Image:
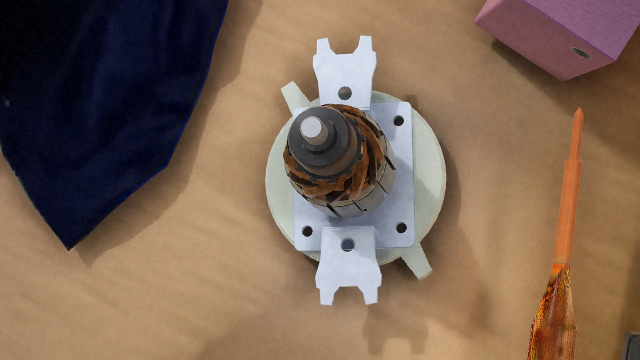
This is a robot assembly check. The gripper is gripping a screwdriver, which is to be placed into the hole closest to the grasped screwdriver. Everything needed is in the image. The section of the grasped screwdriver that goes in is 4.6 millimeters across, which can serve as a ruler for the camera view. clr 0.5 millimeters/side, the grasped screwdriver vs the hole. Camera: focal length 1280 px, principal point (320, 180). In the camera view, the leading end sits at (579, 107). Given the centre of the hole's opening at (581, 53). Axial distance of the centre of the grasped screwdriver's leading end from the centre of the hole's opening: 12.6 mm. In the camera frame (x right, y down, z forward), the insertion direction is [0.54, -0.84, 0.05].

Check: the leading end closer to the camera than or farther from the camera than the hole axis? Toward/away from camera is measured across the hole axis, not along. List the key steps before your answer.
Leading end at (579, 107), hole at (581, 53)
Gap along the axis ≈ 12.6 mm
Pushed straight in, it lands at (604, 69)
Its miss has a component of 2.3 px farther from the camera
Scale that way ≈ 0.88 px/mm
Offset = 2.3 / 0.88 = 2.6 mm
So: farther
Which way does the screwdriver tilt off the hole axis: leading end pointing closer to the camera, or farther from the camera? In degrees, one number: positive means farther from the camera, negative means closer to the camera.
-3
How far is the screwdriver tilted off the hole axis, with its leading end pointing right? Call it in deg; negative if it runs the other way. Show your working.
Leading end at (579, 107)
50 mm back along its center line: (558, 288)
If it were straight, that would be at (482, 260)
The difference has a component of 79.2 px right
At about 3.7 px/mm, that's 79.2 / 3.7 = 21.4 mm
Its tail end leans asin(21.4 / 50) = 25° that way, so its leading end points left
So: -25
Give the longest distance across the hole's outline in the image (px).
21 px
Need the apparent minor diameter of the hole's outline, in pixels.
5 px
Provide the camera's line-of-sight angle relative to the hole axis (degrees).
76°
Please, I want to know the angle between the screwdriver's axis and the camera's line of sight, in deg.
82°
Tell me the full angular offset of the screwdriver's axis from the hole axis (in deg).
25°
